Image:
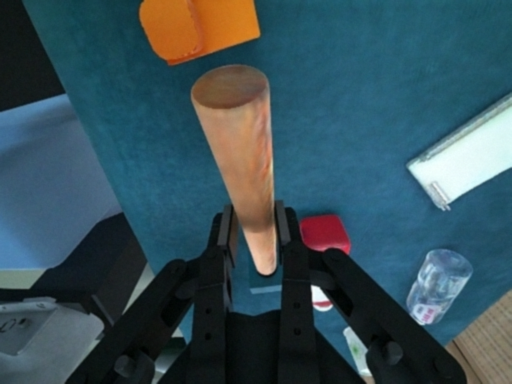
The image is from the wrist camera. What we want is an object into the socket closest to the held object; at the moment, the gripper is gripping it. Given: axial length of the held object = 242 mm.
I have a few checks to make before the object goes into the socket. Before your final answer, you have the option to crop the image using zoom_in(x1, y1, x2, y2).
zoom_in(230, 210, 330, 310)
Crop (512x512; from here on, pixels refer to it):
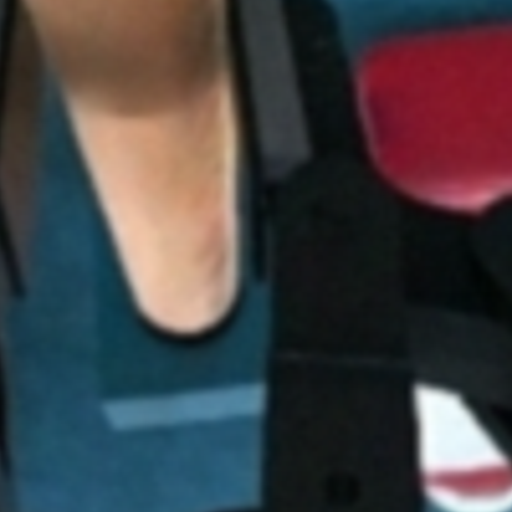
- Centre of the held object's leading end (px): (184, 277)
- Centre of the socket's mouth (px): (186, 289)
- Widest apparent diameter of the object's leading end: 106 px
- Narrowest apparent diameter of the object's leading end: 104 px
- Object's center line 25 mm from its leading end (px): (179, 251)
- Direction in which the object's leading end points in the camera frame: [0.09, 0.52, 0.85]
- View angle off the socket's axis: 21°
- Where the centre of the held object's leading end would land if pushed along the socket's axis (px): (189, 300)

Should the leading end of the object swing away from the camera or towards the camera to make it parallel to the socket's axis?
Towards

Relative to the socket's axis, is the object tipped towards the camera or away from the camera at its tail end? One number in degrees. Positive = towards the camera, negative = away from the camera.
8

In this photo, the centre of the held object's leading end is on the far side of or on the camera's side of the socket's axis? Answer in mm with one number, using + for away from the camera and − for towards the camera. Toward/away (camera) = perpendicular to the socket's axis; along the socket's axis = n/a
-3
